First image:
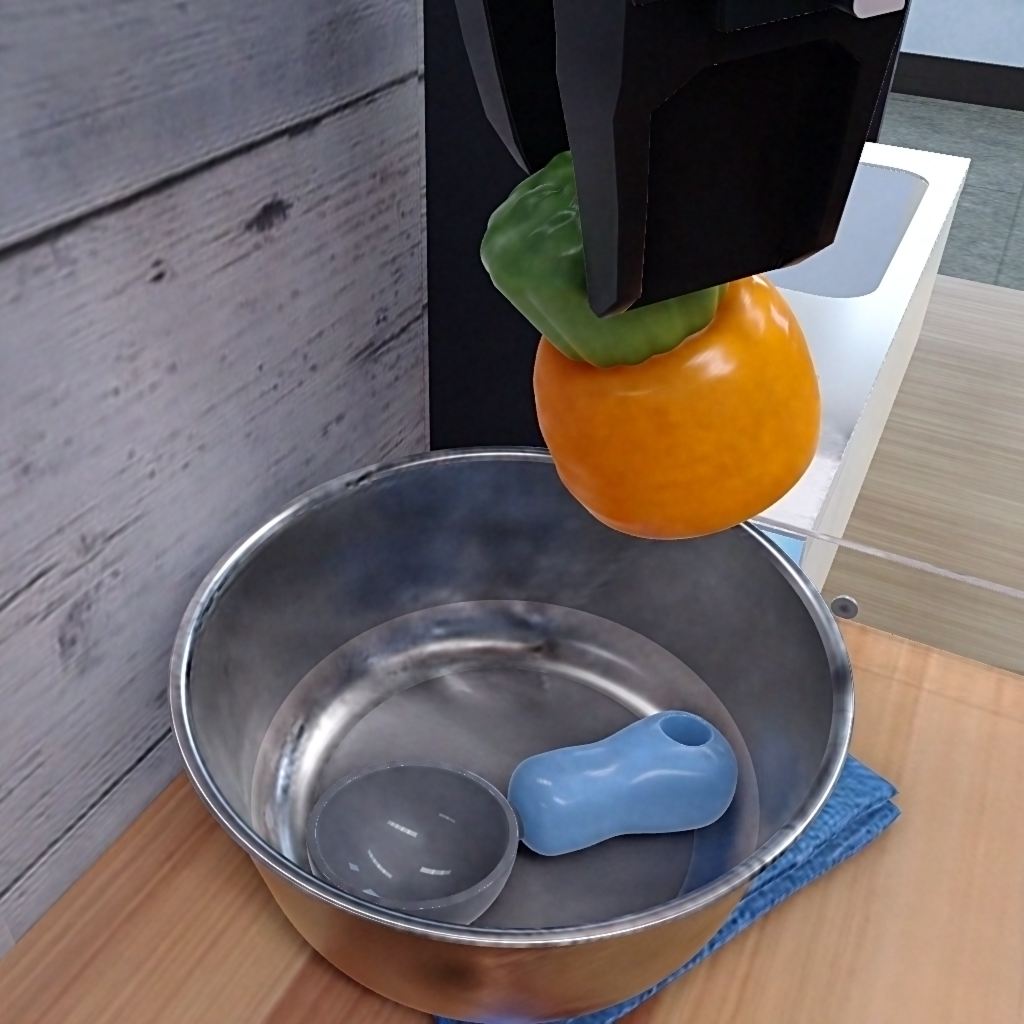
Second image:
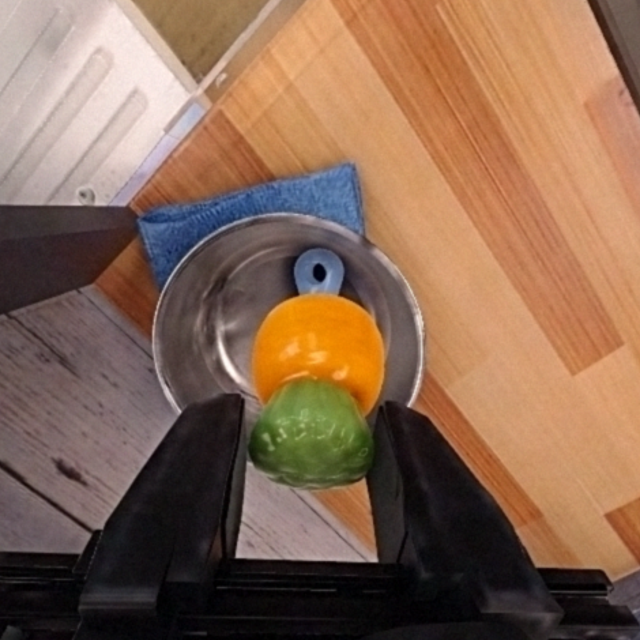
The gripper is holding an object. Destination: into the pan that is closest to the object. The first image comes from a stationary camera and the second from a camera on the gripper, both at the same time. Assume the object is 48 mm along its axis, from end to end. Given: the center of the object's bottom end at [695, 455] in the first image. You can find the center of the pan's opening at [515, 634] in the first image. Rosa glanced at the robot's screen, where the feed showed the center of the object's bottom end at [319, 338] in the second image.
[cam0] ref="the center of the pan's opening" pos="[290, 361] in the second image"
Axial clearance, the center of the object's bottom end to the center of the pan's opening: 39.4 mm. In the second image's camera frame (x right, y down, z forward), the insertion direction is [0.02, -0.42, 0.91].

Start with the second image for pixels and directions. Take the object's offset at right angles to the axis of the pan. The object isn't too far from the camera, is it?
No, it isn't.
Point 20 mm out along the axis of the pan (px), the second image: [287, 379]

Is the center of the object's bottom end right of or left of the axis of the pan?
Right

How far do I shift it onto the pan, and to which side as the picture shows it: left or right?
9 mm to the left
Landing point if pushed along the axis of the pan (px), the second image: [320, 309]
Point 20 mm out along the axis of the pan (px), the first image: [519, 543]

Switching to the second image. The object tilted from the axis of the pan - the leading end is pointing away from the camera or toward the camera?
Toward
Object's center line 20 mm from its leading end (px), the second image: [317, 385]
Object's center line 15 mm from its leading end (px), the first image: [668, 380]
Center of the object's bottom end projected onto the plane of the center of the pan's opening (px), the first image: [663, 647]

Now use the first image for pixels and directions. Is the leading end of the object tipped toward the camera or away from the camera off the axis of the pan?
Away

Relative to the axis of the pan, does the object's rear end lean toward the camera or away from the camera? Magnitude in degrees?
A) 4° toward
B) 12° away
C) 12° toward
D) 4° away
C
